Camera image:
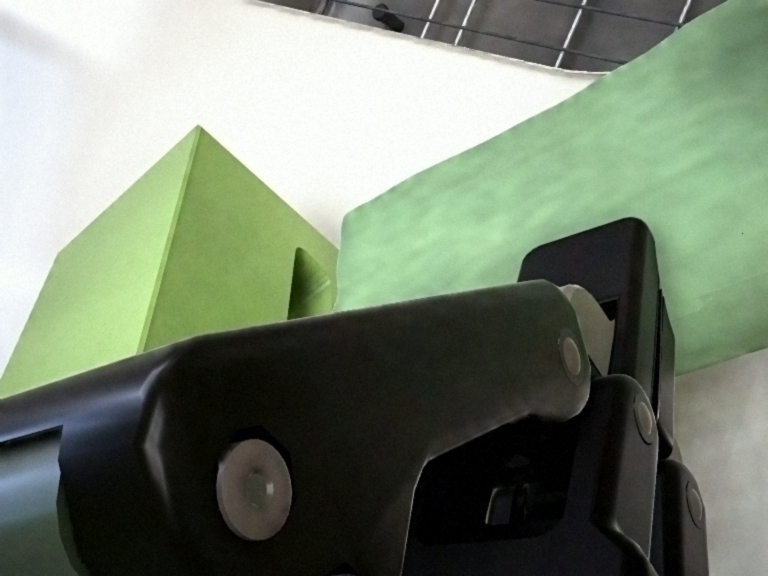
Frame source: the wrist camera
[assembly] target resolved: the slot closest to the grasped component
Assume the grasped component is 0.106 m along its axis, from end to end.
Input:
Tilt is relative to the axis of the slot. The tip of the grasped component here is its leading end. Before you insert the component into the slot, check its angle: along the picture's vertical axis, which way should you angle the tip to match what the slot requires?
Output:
Down
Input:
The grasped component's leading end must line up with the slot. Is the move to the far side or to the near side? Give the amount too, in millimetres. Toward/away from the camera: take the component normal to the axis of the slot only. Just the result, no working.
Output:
0.0 mm
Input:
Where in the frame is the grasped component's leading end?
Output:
(335, 334)
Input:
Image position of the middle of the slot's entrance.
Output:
(308, 355)
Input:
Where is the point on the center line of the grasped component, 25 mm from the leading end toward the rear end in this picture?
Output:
(435, 284)
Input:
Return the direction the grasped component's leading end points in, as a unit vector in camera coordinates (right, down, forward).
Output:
[-0.83, 0.42, 0.37]
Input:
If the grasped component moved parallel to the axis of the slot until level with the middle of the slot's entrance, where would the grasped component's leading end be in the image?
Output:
(307, 354)
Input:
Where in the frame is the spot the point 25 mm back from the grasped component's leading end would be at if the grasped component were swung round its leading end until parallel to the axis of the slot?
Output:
(426, 267)
